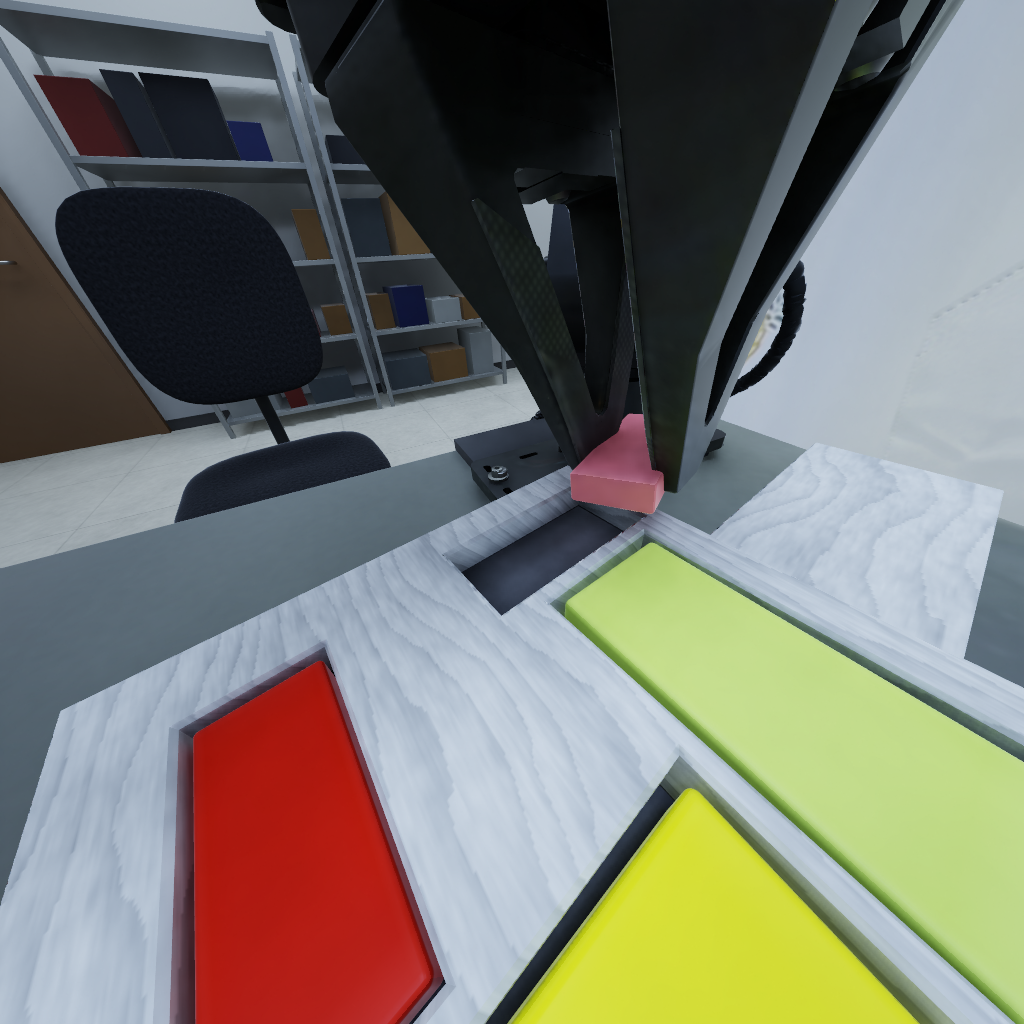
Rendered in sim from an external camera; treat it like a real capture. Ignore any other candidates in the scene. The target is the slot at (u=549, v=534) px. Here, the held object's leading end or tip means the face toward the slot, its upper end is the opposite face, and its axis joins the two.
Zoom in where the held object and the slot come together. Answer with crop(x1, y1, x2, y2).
crop(400, 290, 910, 800)
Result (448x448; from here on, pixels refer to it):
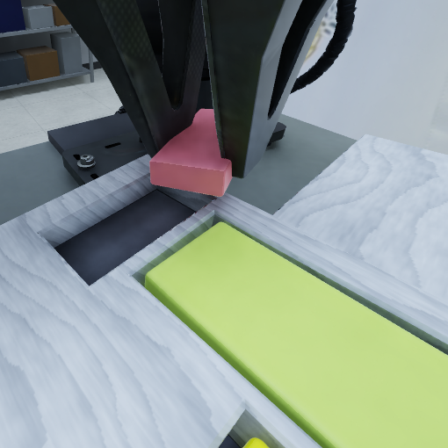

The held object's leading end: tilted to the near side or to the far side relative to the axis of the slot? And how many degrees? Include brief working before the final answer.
Leading end at (208, 155)
10 mm back along its center line: (210, 124)
If it were straight, that would be at (214, 125)
The difference has a component of 0.8 px to the far side
At about 1.43 px/mm, that's 0.8 / 1.43 = 0.6 mm
Its upper end leans asin(0.6 / 10) = 3° that way, so its leading end points to the near side
So: 3 degrees to the near side

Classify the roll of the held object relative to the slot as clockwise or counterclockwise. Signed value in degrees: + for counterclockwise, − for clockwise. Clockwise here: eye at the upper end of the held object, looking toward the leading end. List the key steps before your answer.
Across its leading end, its midline runs from (178, 152) to (242, 159)
Matched to the slot, that would run from (183, 148) to (237, 164)
So it's rolled about 19° counterclockwise
So: 19

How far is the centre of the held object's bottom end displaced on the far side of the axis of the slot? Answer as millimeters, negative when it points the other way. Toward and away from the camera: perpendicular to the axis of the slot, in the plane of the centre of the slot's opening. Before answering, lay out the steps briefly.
Leading end at (208, 155), slot at (130, 214)
Gap along the axis ≈ 7.5 mm
Pushed straight in, it lands at (204, 176)
Its miss has a component of 45.8 px to the far side
Scale that way ≈ 1.98 px/mm
Offset = 45.8 / 1.98 = 23.1 mm
So: 23.1

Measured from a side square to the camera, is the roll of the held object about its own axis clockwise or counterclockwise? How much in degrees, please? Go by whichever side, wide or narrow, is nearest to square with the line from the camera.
15 degrees clockwise

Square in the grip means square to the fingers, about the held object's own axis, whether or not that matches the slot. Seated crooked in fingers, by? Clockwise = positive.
-10°

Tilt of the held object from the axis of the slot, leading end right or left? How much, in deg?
6 degrees right

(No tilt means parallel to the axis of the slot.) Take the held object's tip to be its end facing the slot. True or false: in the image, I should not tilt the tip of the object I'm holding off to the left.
False

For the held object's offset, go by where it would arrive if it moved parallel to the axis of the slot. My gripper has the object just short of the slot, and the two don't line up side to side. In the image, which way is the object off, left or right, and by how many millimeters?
Right, 19.9 mm
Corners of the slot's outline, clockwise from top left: (38, 232), (158, 168), (215, 198), (88, 286)
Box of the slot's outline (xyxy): [38, 168, 215, 286]
